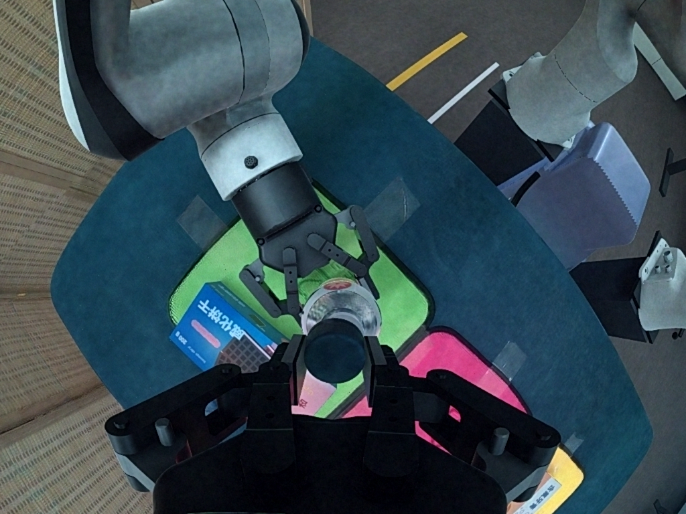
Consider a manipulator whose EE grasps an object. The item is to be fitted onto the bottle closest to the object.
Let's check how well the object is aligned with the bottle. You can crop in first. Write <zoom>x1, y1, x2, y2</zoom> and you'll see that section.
<zoom>270, 290, 370, 390</zoom>
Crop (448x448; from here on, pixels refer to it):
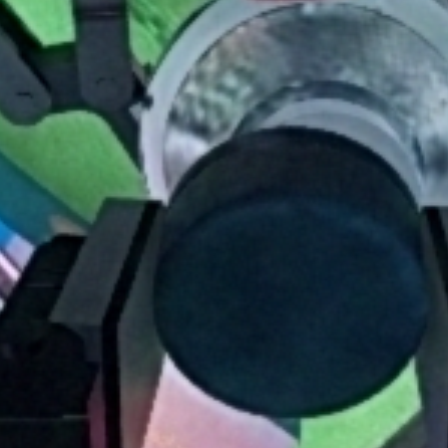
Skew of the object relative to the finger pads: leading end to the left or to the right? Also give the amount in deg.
0 deg
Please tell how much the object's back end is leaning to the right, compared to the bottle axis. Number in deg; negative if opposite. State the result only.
-1
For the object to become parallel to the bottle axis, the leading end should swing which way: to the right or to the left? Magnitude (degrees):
left, 1 deg
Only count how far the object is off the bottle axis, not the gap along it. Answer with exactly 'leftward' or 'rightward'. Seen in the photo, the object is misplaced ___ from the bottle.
leftward
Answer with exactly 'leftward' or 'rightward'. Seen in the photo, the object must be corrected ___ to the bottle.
rightward
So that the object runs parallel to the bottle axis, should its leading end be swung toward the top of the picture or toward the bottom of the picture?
down
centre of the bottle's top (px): (326, 206)
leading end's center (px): (292, 239)
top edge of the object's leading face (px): (291, 123)
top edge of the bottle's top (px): (326, 111)
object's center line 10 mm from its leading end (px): (290, 282)
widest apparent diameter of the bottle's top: 192 px
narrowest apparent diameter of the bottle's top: 185 px
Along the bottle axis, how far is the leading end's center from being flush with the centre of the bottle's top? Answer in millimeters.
Can't tell exactly from nearly end-on: about 18 to 38 mm. A look from the side would settle it.
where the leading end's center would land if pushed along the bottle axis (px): (293, 201)
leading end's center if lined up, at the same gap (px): (329, 244)
